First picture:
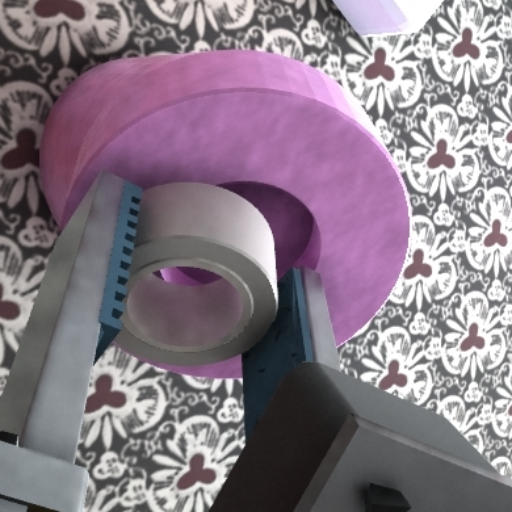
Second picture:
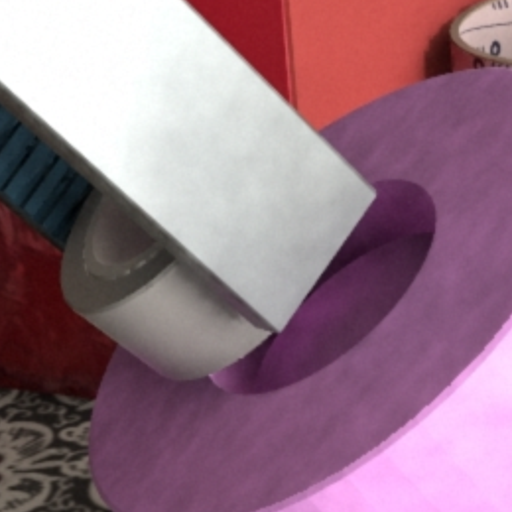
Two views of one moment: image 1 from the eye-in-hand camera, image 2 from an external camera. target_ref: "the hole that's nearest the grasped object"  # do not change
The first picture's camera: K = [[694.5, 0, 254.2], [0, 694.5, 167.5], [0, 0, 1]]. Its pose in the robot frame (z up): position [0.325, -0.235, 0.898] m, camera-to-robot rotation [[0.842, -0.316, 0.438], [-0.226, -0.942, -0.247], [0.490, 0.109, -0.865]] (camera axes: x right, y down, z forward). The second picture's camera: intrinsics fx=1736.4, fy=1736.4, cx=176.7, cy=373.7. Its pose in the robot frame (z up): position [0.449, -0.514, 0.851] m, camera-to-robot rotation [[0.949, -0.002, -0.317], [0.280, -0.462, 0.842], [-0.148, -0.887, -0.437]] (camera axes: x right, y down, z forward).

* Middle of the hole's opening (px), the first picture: [240, 252]
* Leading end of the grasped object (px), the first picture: [189, 248]
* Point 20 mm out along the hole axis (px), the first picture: [247, 305]
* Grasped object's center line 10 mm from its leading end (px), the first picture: [187, 278]
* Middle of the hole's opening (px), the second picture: [316, 284]
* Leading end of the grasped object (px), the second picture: [243, 267]
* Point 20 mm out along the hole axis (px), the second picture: [229, 187]
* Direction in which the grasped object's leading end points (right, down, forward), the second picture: [0.71, 0.53, 0.47]
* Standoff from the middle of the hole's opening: 4 mm
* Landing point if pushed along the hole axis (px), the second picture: [260, 286]
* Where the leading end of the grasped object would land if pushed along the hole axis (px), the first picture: [189, 238]
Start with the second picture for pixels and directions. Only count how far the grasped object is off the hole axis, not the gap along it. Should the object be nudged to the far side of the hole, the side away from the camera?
No
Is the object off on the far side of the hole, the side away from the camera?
Yes
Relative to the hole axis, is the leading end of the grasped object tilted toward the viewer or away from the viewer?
Away
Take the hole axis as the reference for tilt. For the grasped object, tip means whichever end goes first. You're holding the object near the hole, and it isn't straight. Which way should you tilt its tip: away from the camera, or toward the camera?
toward
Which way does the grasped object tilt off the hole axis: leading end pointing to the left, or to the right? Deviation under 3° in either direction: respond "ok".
Right
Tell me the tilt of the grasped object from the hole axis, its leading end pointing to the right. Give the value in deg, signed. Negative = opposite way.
+7
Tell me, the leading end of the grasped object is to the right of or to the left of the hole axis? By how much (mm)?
6 mm left
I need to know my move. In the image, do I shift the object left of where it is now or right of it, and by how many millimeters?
Right of it, 6 mm
